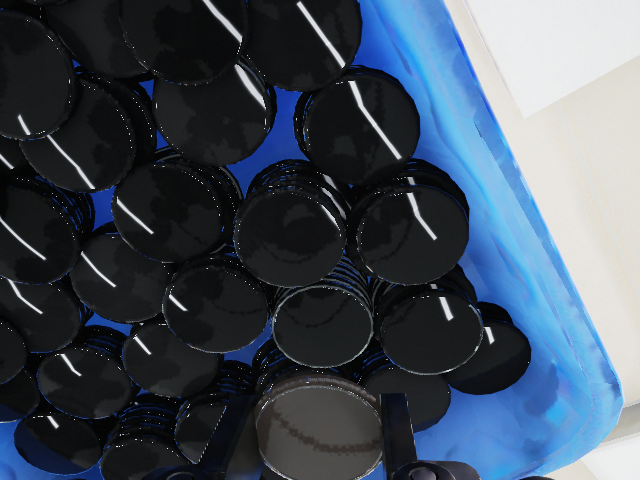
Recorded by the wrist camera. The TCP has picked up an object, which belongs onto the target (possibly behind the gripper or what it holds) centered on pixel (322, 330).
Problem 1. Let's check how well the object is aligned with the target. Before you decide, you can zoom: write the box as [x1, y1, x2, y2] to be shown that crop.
[150, 150, 480, 480]
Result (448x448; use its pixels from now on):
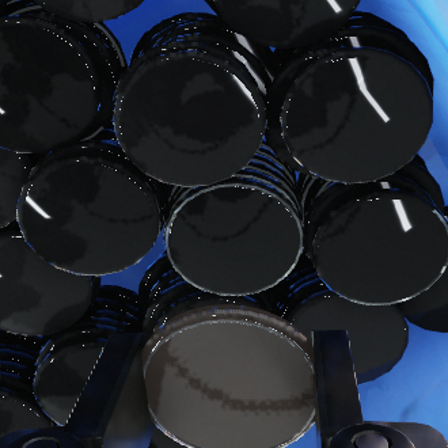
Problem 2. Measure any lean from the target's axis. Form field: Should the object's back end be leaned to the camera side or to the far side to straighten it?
The back end should be leaned 2° to the far side.
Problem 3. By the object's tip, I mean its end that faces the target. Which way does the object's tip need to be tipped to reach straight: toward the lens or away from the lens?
Toward the lens, by 2°.
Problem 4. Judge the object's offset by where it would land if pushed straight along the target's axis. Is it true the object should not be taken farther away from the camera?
No
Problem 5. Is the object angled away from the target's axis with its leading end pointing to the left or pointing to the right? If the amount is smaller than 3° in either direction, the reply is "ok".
right
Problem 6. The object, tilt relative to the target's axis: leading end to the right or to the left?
right
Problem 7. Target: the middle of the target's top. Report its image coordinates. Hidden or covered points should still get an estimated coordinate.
(234, 245)
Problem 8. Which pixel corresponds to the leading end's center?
(231, 378)
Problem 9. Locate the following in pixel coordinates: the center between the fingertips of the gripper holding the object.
(231, 376)
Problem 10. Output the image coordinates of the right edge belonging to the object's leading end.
(326, 381)
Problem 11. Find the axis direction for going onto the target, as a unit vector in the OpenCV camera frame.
[-0.01, -0.47, 0.88]
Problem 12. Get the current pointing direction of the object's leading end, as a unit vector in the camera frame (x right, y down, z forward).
[0.07, -0.44, 0.89]
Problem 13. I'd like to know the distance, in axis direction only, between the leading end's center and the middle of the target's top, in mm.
55.6
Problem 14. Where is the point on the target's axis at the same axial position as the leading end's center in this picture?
(237, 413)
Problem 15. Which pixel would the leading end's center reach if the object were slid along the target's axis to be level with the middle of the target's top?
(229, 215)
